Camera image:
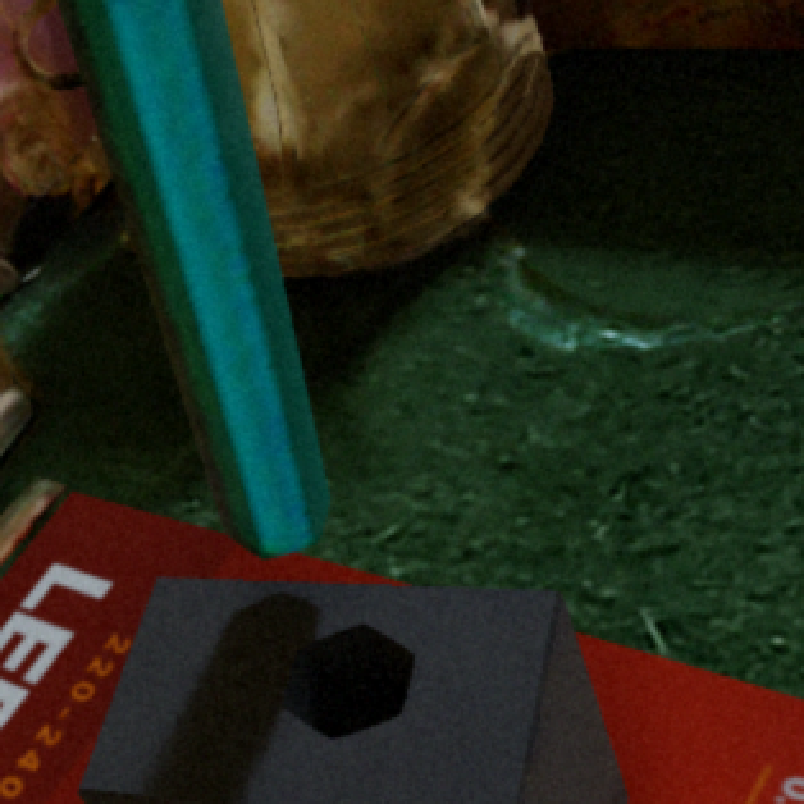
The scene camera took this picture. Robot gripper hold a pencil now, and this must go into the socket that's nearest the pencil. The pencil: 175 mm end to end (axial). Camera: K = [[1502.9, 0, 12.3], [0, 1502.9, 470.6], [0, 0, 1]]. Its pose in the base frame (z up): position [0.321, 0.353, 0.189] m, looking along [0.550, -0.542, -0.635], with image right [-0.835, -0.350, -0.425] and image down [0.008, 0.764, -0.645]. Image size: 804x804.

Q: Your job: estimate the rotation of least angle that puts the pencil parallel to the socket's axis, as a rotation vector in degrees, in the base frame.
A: [2, 10, 0]
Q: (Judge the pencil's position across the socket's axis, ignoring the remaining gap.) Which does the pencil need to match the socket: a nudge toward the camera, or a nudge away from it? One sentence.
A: It needs a nudge toward the camera.
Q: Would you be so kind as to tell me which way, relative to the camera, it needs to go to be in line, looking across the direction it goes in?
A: Toward the camera
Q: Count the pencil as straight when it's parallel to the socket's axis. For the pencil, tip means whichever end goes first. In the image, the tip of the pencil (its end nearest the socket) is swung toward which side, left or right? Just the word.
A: left
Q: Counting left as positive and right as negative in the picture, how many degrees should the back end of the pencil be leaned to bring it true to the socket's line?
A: 7°
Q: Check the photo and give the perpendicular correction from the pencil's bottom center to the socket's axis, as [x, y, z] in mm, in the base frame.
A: [-4.9, 8.2, 0.0]
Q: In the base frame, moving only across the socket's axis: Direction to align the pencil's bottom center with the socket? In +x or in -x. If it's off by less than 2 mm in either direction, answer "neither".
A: -x
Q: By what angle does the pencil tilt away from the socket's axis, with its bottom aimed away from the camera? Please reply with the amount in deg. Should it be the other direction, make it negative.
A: 8
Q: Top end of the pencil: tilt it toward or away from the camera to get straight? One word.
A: away
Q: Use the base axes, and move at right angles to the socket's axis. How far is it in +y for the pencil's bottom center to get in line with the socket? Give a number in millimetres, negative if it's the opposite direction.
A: 8.2
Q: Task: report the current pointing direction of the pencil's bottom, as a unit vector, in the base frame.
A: [0.17, -0.04, -0.98]
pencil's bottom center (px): [278, 520]
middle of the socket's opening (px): [348, 680]
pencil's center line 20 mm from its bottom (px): [227, 328]
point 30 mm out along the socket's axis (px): [197, 383]
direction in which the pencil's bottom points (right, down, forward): [0.29, 0.61, 0.74]
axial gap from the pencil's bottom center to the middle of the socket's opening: 7.3 mm
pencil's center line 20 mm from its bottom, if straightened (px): [177, 319]
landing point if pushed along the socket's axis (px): [309, 582]
